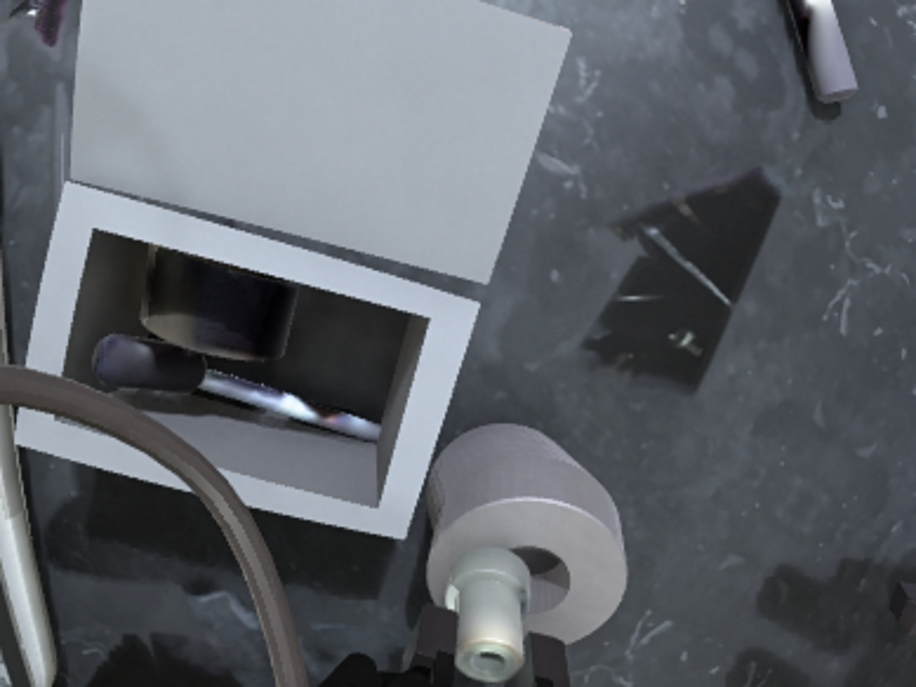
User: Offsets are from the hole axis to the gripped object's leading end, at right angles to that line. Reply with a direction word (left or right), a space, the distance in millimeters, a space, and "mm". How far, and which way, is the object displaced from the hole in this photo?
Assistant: left 9.0 mm
